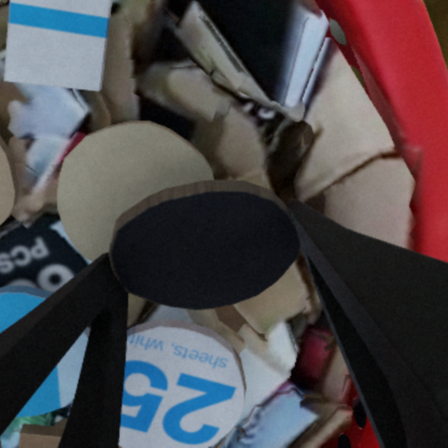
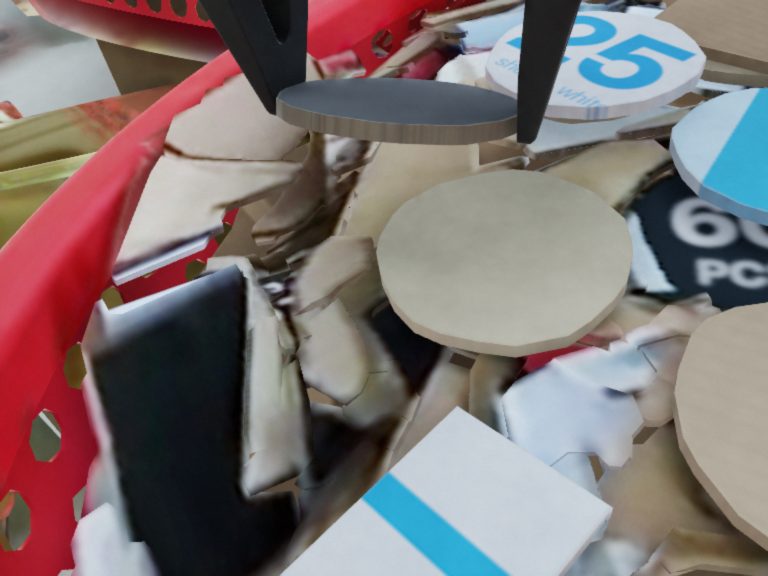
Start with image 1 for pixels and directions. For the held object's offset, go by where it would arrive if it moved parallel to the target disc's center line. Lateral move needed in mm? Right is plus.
-24 mm
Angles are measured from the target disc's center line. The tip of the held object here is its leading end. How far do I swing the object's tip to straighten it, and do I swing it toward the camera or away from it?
20.2°, away from the camera
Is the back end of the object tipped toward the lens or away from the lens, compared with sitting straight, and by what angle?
Away from the lens, 20.2°
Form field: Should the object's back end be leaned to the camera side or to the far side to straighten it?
The back end should be leaned 20.2° to the camera side.
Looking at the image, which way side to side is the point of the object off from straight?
Left
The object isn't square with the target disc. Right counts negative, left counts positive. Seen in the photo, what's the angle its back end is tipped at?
-5.9°
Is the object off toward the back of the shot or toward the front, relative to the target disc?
Toward the front
